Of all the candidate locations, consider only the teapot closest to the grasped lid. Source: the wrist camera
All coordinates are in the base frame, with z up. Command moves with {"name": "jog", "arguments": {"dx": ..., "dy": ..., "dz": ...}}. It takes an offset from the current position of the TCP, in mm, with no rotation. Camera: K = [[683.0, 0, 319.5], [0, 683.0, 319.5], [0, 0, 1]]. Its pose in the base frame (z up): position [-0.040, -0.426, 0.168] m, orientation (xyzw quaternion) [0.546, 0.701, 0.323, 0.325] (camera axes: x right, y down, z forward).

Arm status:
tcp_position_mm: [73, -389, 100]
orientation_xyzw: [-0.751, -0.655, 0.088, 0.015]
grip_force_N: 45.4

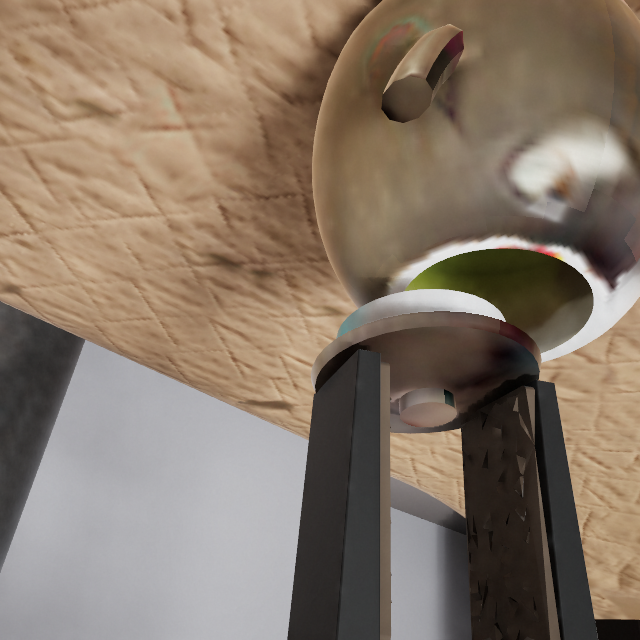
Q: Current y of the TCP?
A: -389
